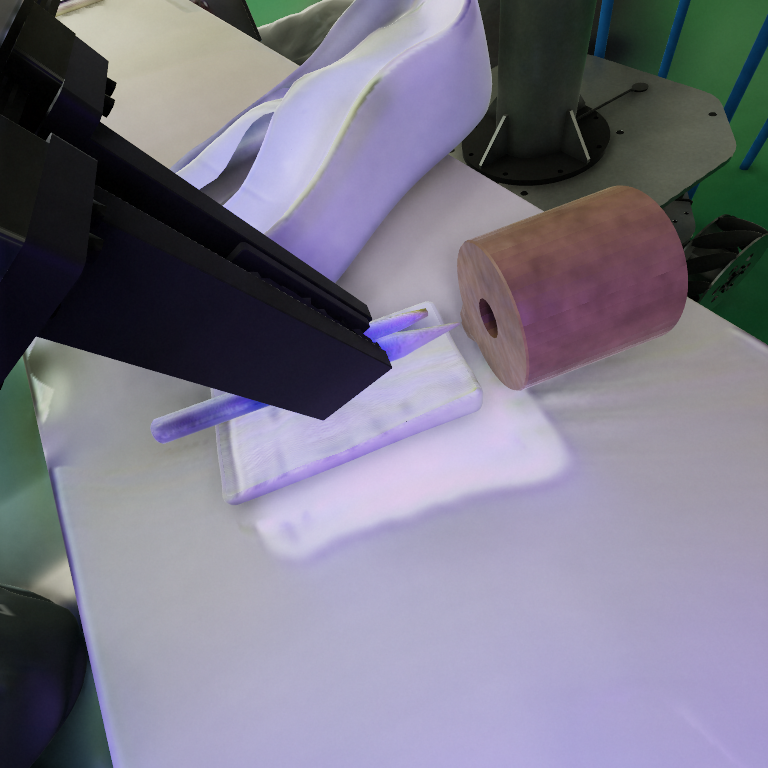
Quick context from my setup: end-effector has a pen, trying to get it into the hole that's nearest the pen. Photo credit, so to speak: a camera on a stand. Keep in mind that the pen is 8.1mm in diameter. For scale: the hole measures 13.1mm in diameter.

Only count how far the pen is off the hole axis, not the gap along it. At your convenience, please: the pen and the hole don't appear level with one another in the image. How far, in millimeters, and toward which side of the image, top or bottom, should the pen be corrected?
Toward the bottom, 2 mm
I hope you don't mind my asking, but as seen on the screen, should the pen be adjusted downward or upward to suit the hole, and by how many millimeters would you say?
Downward, 2 mm
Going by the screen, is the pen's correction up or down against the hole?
The correction is down on the screen.
